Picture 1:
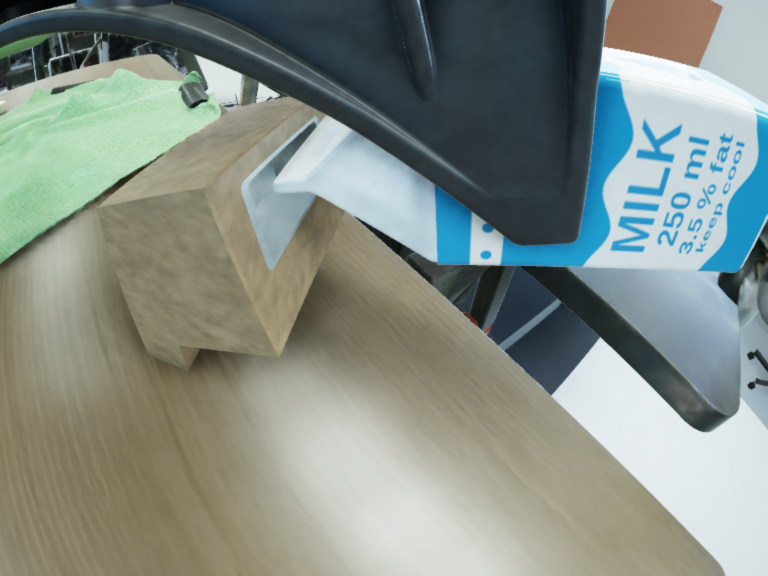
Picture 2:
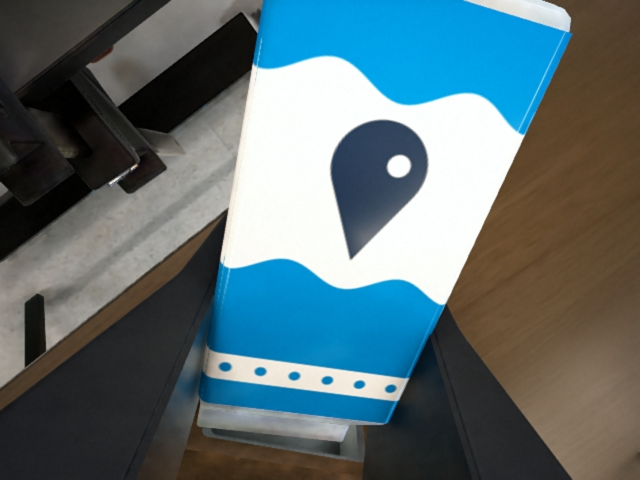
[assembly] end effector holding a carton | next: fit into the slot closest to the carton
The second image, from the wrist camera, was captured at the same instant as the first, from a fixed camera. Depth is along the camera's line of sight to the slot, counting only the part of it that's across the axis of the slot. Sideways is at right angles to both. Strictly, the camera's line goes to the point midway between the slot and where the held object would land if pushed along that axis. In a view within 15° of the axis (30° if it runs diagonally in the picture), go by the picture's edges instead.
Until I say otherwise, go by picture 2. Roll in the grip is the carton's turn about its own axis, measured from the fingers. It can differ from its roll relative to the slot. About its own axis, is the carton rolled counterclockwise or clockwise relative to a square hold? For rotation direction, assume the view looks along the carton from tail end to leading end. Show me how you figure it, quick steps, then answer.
Across its leading end, its midline runs from (197, 424) to (341, 439)
Square in the fingers, that would run from (198, 419) to (341, 444)
So it's rolled about 5° counterclockwise
=> counterclockwise
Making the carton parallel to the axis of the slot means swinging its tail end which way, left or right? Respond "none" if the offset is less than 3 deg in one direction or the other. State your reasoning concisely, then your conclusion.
Leading end at (271, 432)
50 mm back along its center line: (317, 272)
If it were straight, that would be at (321, 275)
The difference has a component of 4.4 px left
At about 4.8 px/mm, that's 4.4 / 4.8 = 0.9 mm
Its tail end leans asin(0.9 / 50) = 1° that way, so its leading end points right
=> none
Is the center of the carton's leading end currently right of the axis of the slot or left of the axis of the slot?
left
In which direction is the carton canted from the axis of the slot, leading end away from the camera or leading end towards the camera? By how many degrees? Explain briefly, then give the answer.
If it were straight, the carton would be seen about 39° from end-on
It's seen about 40° from end-on
Its tail end leans 40 - 39 = 1° away from the camera, so its leading end points towards the camera
=> 1 deg towards
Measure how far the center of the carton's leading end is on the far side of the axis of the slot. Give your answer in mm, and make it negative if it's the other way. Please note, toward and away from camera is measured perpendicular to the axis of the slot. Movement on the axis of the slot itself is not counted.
-7.2
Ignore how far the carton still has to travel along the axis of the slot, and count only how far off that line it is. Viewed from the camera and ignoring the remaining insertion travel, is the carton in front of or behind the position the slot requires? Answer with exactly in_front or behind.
in_front
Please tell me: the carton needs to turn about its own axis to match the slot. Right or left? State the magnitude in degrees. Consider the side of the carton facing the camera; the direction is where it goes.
4 deg left
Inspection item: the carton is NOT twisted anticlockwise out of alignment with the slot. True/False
False
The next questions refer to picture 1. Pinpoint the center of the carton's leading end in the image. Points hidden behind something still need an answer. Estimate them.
(302, 147)
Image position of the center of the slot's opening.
(295, 180)
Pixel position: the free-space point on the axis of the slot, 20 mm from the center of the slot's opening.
(381, 174)
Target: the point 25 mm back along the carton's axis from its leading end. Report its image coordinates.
(412, 139)
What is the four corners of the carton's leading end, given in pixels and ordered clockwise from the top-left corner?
(323, 113), (325, 124), (274, 195), (270, 181)
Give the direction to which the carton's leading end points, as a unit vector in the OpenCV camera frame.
[-0.98, -0.01, 0.18]
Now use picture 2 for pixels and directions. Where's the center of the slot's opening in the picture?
(288, 418)
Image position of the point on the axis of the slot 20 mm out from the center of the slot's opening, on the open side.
(305, 366)
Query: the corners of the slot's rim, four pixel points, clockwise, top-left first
(221, 382), (354, 405), (359, 458), (210, 435)
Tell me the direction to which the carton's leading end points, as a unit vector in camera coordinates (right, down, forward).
[-0.24, 0.85, 0.47]
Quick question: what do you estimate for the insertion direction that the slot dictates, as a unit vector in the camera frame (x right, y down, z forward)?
[-0.26, 0.84, 0.47]
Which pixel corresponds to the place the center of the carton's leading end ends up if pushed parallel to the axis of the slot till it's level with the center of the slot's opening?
(270, 436)
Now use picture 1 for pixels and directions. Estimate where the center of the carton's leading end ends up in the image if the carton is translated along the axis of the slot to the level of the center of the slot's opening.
(296, 147)
